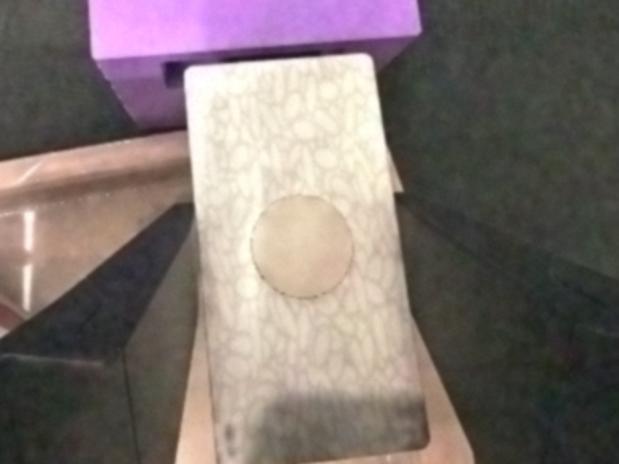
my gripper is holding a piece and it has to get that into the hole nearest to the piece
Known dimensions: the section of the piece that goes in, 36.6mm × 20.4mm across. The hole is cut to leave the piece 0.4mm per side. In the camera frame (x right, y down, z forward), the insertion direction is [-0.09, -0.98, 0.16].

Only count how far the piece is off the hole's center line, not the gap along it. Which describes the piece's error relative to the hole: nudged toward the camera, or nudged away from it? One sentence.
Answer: It's nudged toward the camera.

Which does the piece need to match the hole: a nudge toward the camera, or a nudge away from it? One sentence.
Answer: It needs a nudge away from the camera.

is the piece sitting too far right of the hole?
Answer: yes

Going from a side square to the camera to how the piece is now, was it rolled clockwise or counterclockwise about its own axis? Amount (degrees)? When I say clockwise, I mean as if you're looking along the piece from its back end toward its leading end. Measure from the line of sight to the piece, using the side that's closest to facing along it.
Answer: Clockwise, 9°

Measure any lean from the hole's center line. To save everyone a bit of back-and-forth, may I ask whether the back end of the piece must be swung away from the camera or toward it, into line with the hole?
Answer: Away

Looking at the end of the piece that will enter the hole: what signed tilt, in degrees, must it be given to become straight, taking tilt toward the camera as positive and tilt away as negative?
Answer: 3°

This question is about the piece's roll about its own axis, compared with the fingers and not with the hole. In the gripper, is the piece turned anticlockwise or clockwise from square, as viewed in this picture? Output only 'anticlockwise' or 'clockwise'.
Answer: clockwise

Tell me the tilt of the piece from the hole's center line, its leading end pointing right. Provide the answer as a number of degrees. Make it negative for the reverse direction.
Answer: 0
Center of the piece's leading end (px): (272, 75)
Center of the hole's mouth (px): (249, 70)
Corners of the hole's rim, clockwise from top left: (159, 62), (345, 48), (323, 76), (167, 88)
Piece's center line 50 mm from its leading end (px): (301, 326)
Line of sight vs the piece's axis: 72°
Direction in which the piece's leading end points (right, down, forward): [-0.09, -0.97, 0.21]
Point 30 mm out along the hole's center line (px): (263, 208)
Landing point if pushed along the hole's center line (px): (270, 60)
